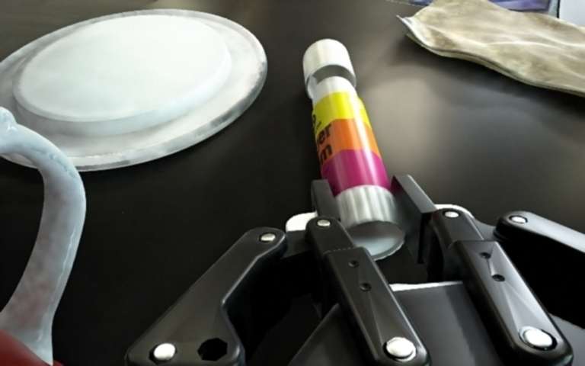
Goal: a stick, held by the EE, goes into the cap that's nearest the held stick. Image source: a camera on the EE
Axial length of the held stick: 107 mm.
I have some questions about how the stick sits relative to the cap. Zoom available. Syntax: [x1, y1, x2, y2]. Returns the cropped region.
[190, 10, 420, 240]
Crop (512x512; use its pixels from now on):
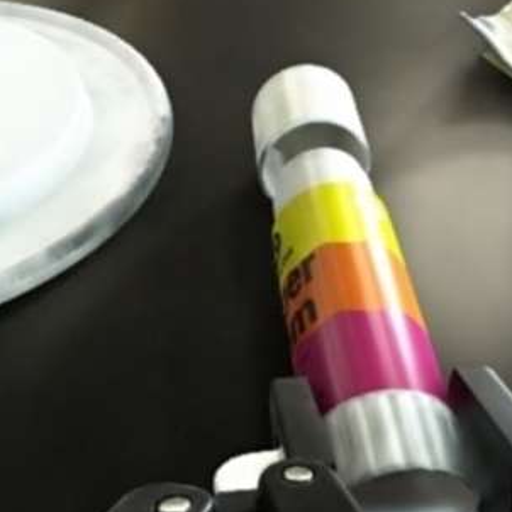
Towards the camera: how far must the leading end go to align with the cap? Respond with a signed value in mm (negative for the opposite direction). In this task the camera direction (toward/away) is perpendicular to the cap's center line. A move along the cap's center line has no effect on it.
2.1
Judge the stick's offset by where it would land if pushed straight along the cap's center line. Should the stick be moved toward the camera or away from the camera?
toward the camera
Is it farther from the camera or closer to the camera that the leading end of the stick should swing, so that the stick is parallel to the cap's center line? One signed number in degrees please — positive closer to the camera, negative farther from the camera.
0
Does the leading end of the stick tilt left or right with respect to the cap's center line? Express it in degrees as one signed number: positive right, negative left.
-1
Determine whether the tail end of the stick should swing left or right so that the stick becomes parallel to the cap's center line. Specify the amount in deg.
Left, 1 deg
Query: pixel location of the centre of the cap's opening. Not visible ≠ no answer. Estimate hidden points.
(314, 168)
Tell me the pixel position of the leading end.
(319, 186)
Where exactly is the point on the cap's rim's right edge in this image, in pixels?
(365, 155)
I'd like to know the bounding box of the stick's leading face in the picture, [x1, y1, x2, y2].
[274, 146, 363, 223]
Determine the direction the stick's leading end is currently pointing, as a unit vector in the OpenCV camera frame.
[-0.07, -0.72, 0.69]
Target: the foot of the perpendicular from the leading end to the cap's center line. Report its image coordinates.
(316, 180)
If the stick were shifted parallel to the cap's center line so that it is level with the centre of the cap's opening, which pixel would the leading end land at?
(316, 174)
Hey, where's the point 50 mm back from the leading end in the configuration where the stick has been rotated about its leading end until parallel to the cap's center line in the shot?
(345, 312)
